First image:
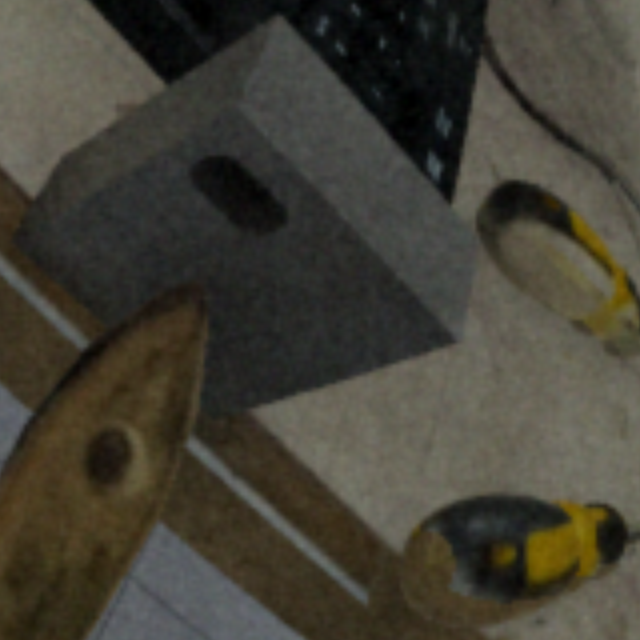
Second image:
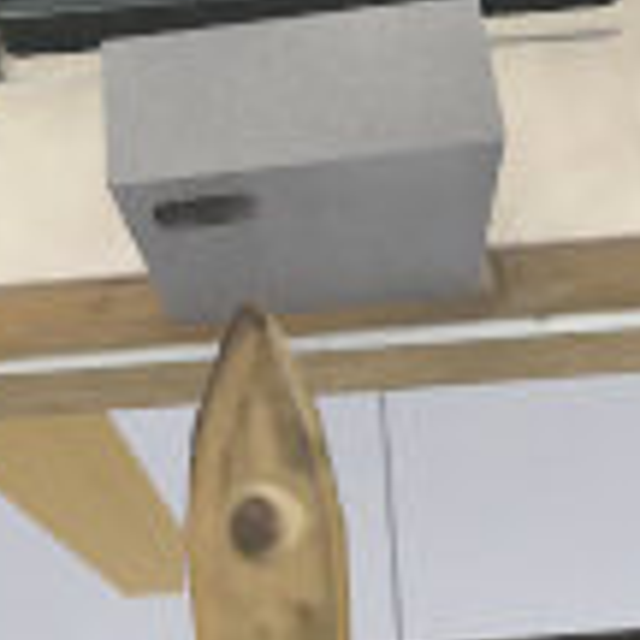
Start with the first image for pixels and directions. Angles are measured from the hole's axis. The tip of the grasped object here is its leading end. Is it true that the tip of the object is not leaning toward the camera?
No
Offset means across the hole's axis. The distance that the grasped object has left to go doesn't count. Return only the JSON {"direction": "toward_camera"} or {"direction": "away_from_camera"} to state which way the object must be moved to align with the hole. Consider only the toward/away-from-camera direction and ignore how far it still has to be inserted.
{"direction": "toward_camera"}
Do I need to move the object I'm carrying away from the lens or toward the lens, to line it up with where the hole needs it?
I need to move it toward the lens.
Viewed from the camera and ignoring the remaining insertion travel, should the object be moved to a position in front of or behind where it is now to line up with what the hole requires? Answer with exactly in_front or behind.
in_front
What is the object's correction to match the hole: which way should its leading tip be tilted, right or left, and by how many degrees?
Left, 2.6 degrees
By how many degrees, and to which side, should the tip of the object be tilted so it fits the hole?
2.6° to the left
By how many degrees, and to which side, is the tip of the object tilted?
2.6° to the right
